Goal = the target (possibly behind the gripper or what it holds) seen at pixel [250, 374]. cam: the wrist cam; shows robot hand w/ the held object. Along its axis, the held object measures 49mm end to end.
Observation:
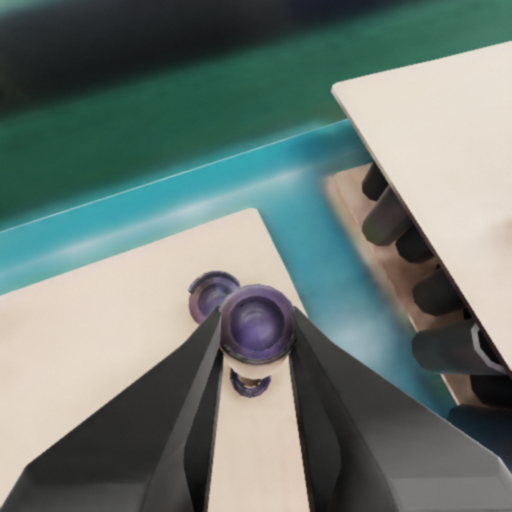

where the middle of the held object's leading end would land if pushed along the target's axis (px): [255, 350]
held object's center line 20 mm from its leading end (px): [255, 336]

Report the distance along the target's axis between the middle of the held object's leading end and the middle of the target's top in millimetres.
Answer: Can't tell exactly when looking along the axis: roughly 19 to 38 mm. A look from the side would settle it.

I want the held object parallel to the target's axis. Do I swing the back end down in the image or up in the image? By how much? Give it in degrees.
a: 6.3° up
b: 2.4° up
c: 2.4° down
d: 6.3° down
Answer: d

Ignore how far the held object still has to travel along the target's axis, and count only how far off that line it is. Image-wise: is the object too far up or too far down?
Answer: Too far up

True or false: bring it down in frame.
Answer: True
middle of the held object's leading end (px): [255, 346]
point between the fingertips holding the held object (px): [255, 317]
